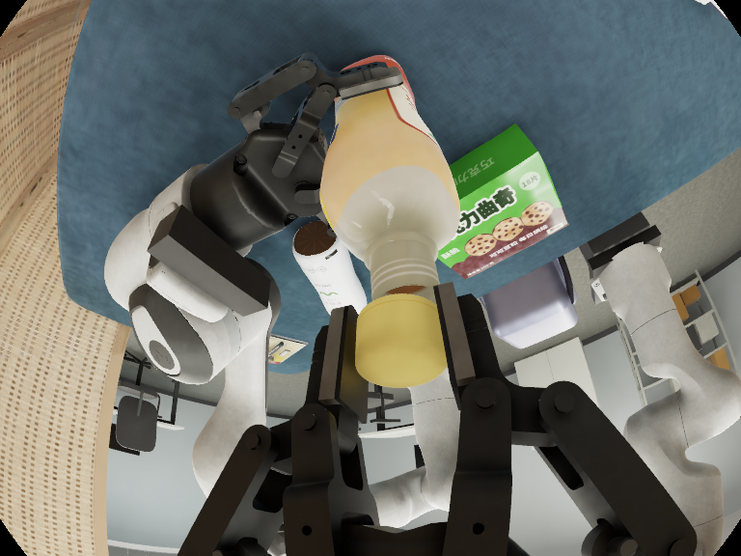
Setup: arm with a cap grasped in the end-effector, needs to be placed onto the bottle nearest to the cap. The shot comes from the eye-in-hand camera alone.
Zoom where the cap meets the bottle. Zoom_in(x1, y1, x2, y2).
zoom_in(320, 250, 470, 400)
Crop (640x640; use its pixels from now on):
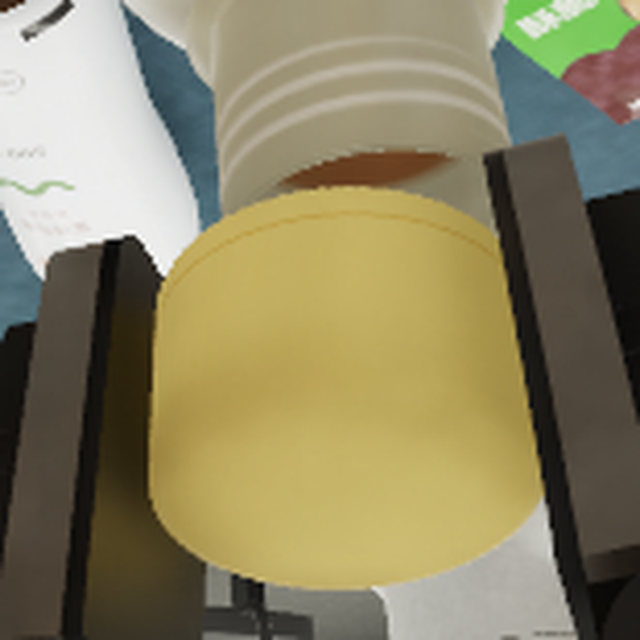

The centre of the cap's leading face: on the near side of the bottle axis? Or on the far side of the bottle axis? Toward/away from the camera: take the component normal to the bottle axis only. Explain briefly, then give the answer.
Leading end at [341, 313], bottle at [373, 224]
Gap along the axis ≈ 7.4 mm
Pushed straight on, it lands at [331, 236]
Its miss has a component of 6.5 px to the far side
Scale that way ≈ 5.57 px/mm
Offset = 6.5 / 5.57 = 1.2 mm
=> Far side

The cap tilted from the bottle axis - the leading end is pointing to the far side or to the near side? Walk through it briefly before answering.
If it were straight, the cap would be seen about 65° from end-on
It's seen about 51° from end-on
Its back end leans 65 - 51 = 14° to the near side, so its leading end points to the far side
=> Far side
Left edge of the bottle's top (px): [223, 244]
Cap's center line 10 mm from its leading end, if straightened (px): [354, 425]
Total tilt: 14°
